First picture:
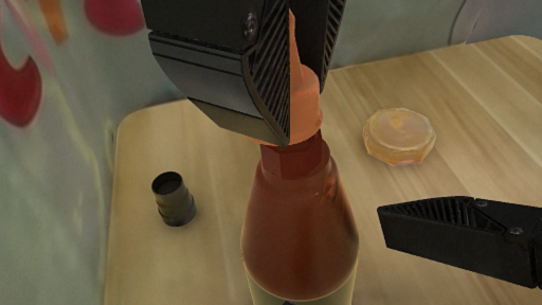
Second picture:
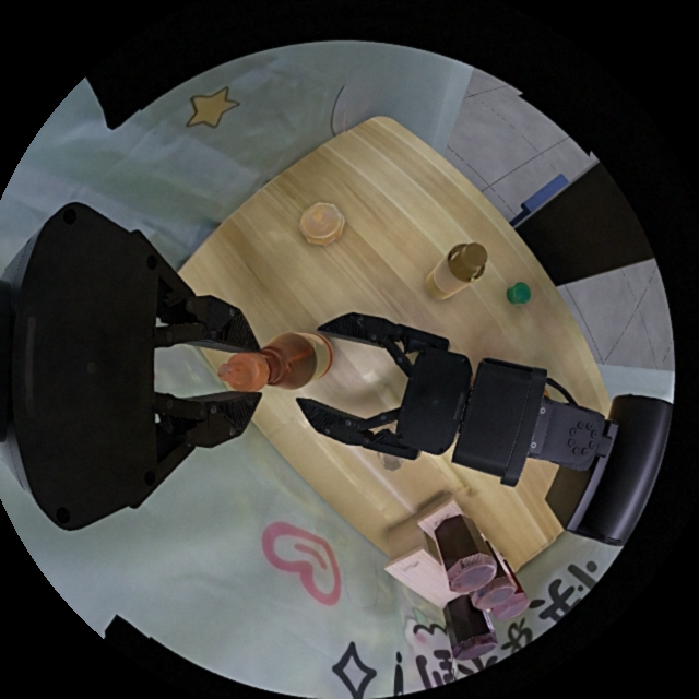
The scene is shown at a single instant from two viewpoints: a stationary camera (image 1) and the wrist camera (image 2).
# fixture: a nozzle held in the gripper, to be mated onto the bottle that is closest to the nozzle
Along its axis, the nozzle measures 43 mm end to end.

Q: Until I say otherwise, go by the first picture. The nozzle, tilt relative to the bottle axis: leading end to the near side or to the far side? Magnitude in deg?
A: 6 deg to the near side
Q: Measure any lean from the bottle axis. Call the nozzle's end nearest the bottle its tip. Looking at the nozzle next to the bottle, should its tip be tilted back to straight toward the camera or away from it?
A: Its tip should be tilted back away from the camera.
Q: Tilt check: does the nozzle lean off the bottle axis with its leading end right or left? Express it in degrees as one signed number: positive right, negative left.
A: -3
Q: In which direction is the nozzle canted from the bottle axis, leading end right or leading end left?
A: left
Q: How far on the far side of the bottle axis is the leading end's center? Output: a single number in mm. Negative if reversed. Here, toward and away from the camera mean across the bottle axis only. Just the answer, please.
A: 2
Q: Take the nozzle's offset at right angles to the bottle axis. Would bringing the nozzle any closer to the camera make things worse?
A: No
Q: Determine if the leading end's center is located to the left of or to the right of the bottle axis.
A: left
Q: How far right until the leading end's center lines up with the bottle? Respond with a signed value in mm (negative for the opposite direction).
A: 4
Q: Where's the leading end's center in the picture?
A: [278, 119]
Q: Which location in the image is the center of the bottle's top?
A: [289, 130]
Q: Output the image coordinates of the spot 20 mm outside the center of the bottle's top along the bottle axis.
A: [287, 88]
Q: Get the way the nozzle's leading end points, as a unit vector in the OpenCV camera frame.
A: [0.03, 0.75, 0.66]
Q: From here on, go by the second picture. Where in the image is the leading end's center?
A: [251, 371]
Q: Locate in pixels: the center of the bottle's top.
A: [257, 370]
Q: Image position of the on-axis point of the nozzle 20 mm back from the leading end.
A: [239, 371]
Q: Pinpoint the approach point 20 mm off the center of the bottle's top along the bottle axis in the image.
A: [246, 373]
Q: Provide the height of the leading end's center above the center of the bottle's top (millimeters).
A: 5
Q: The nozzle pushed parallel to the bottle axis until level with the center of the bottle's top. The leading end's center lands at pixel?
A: [253, 371]
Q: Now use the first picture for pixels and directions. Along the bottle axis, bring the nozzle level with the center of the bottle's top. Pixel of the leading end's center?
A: [279, 128]
